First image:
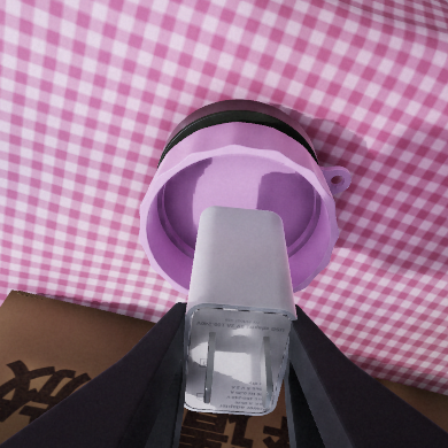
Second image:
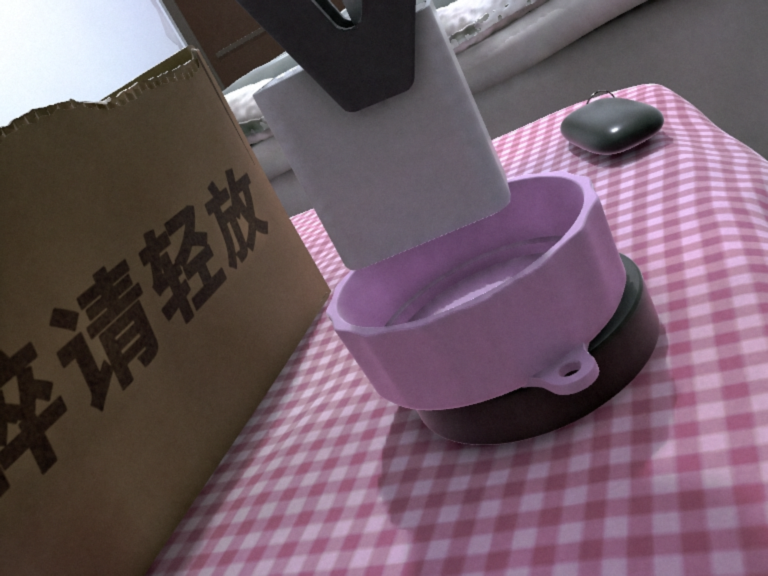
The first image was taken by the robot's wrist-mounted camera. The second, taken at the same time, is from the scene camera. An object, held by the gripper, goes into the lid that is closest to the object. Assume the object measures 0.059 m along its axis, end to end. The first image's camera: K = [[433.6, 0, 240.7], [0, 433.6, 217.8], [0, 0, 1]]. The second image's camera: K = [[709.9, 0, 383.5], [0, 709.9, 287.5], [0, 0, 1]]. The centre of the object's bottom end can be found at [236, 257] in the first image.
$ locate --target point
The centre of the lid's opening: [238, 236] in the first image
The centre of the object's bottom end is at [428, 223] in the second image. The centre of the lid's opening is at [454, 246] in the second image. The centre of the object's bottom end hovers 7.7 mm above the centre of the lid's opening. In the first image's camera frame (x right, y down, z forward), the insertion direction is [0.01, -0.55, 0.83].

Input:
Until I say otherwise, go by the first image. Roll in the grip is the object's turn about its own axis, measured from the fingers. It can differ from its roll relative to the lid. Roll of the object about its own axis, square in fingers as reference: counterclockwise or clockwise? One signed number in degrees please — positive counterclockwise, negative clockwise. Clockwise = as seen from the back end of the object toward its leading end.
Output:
-6

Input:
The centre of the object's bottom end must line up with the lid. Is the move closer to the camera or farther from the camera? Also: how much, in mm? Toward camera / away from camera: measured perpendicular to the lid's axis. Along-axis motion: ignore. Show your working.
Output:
The first image: leading end at [236, 257], lid at [238, 236]
The second image: leading end at [428, 223], lid at [454, 246]
Let g be the gap along the axis, d the offset away from the first image's camera, and s the offset to the right in the first image
s ≈ -0.6 mm
In the first image it looks 6.9 mm out along the axis: 0.59 g + 0.81 d = 6.9
In the second image it looks 7.5 mm out along the axis: 0.94 g + 0.02 d - 0.35 s = 7.5
Solving: g = 7.7 mm, d = 2.9 mm
Answer: closer, 2.9 mm

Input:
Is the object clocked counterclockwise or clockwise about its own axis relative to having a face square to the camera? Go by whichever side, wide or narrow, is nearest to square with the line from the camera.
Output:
clockwise

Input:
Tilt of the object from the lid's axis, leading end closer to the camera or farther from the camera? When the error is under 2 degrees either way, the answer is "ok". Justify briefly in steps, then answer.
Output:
Leading end at [236, 257]
50 mm back along its center line: [234, 387]
If it were straight, that would be at [232, 389]
The difference has a component of 2.6 px closer to the camera
At about 2.6 px/mm, that's 2.6 / 2.6 = 1.0 mm
Its back end leans asin(1.0 / 50) = 1° that way, so its leading end points farther from the camera
Answer: ok

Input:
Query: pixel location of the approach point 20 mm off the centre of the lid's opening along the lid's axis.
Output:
[237, 275]

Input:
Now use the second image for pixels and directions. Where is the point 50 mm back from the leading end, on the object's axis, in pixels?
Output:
[329, 16]

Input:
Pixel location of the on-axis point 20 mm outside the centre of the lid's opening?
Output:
[417, 172]

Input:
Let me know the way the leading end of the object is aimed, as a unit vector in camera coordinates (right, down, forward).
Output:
[0.44, 0.82, 0.36]

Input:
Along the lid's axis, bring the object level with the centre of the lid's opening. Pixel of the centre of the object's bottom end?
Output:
[442, 251]

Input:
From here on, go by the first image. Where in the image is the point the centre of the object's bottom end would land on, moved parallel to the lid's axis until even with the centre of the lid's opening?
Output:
[236, 243]
